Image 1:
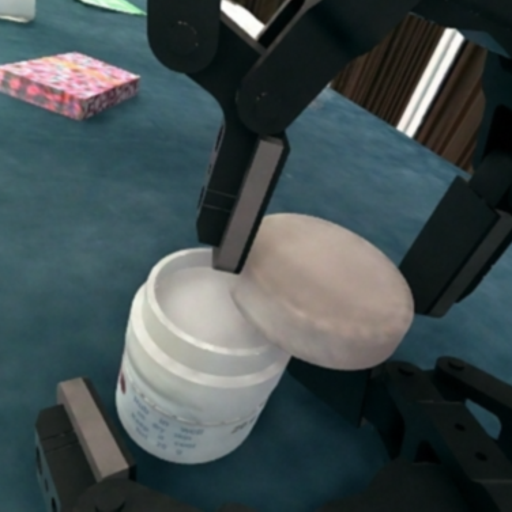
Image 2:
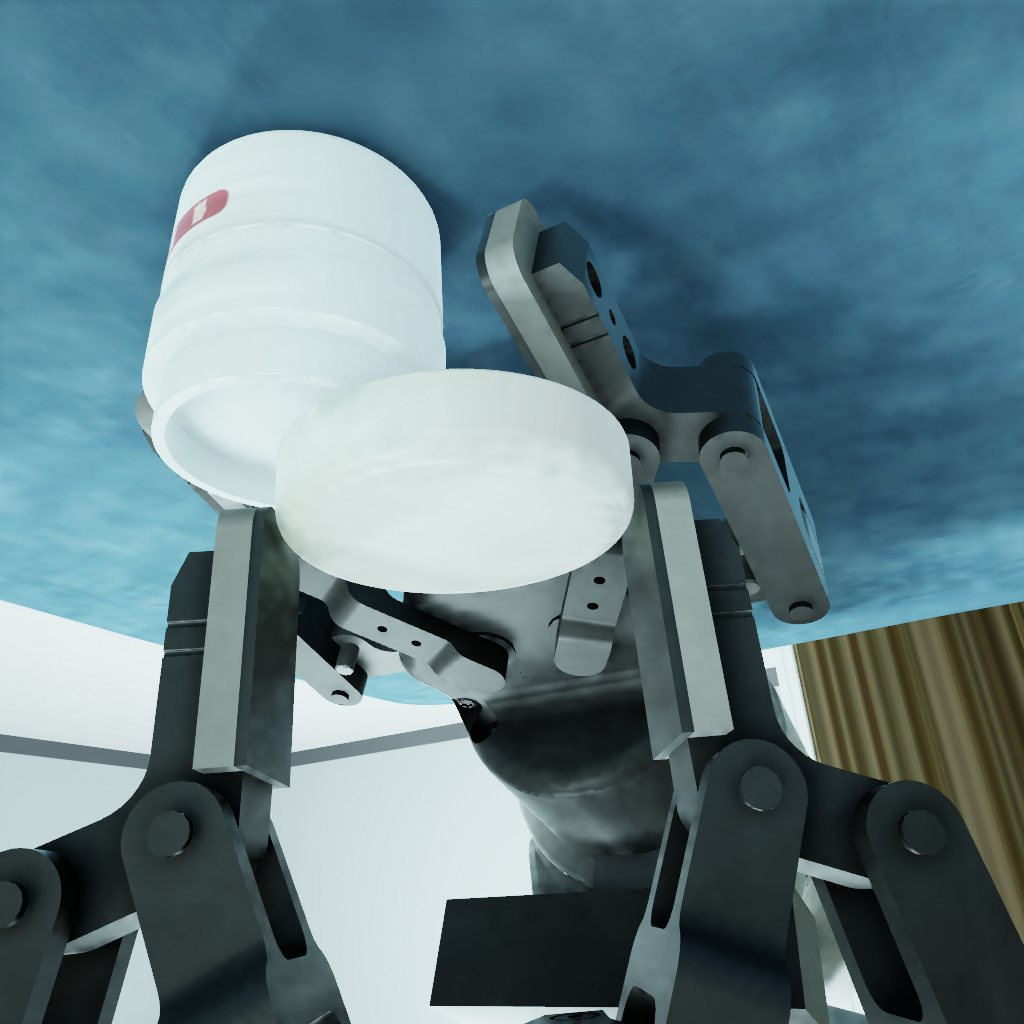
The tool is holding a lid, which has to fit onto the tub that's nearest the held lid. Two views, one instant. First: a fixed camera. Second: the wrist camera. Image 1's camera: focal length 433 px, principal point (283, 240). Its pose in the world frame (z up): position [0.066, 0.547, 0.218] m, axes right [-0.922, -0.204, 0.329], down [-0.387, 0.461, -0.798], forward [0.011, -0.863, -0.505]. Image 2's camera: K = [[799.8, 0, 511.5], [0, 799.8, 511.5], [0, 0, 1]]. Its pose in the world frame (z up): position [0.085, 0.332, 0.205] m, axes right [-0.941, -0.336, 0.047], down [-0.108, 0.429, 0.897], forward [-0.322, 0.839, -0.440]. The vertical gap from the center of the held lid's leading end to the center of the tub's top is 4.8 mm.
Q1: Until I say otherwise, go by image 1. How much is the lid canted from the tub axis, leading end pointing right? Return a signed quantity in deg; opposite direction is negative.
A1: -1

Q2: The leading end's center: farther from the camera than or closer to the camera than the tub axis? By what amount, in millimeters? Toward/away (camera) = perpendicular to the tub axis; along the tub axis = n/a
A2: Farther, 10.5 mm

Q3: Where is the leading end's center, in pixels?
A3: (314, 294)

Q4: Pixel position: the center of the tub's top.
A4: (225, 294)

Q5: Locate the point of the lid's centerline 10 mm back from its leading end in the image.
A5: (327, 270)

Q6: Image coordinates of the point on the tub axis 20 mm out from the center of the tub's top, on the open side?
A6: (245, 239)

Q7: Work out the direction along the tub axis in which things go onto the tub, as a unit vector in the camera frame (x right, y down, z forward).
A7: [-0.33, 0.80, 0.50]

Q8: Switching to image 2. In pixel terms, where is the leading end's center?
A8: (456, 468)

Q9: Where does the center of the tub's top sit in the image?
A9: (296, 453)

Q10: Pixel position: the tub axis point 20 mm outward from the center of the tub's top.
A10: (287, 566)

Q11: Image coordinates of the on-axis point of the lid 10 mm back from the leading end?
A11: (458, 525)

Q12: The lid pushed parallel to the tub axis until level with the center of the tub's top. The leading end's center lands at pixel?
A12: (455, 442)

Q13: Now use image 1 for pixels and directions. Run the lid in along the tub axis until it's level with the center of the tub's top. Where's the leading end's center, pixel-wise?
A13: (308, 306)

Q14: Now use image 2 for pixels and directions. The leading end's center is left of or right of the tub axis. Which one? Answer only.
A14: Right

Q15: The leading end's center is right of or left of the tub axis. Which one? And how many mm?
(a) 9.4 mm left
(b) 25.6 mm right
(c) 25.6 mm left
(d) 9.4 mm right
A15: b
